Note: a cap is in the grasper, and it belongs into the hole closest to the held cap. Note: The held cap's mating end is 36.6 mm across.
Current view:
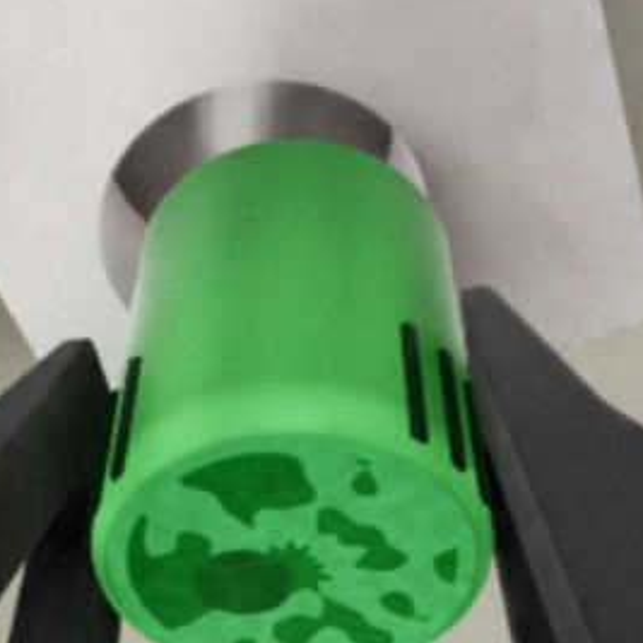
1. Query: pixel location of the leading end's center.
[295, 269]

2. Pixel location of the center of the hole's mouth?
[266, 234]

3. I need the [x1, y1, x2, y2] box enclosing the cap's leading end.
[141, 137, 448, 384]

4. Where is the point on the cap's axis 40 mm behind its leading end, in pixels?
[293, 524]

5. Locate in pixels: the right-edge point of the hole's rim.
[428, 206]

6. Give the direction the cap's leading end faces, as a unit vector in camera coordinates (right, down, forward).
[-0.01, -0.62, 0.79]

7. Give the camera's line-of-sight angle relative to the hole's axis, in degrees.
31°

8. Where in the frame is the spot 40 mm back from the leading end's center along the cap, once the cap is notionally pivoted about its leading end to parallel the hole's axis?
[338, 497]

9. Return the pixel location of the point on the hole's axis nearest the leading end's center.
[268, 251]

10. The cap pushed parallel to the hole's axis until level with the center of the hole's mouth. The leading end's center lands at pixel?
[292, 251]

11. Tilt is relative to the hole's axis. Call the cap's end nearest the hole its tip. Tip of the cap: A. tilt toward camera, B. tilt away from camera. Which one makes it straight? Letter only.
B

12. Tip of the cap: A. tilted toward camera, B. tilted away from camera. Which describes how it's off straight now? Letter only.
A

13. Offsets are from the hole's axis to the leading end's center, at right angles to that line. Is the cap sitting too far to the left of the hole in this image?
No

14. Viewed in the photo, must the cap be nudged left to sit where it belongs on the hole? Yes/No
Yes

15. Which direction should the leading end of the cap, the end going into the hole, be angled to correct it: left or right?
left

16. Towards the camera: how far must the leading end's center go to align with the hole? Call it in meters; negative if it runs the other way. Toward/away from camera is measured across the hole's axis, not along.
0.003
